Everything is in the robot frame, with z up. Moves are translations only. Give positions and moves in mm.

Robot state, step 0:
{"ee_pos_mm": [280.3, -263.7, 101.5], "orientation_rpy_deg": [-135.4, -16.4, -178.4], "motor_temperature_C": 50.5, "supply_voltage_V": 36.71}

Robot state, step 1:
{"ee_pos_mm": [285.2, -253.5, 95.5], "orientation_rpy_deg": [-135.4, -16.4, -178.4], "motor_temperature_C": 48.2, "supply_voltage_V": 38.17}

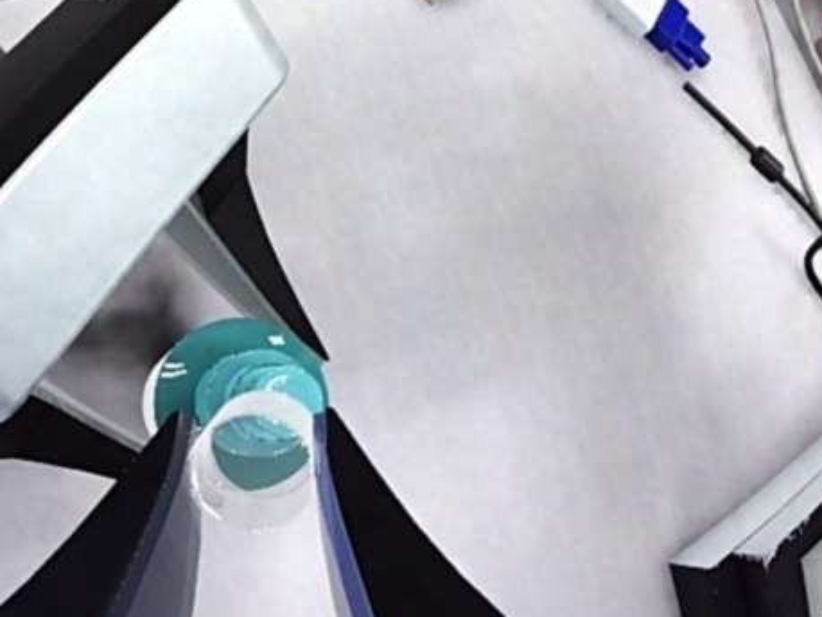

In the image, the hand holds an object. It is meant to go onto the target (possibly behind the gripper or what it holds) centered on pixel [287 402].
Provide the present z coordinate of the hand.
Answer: 95.5
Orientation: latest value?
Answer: [-135.4, -16.4, -178.4]
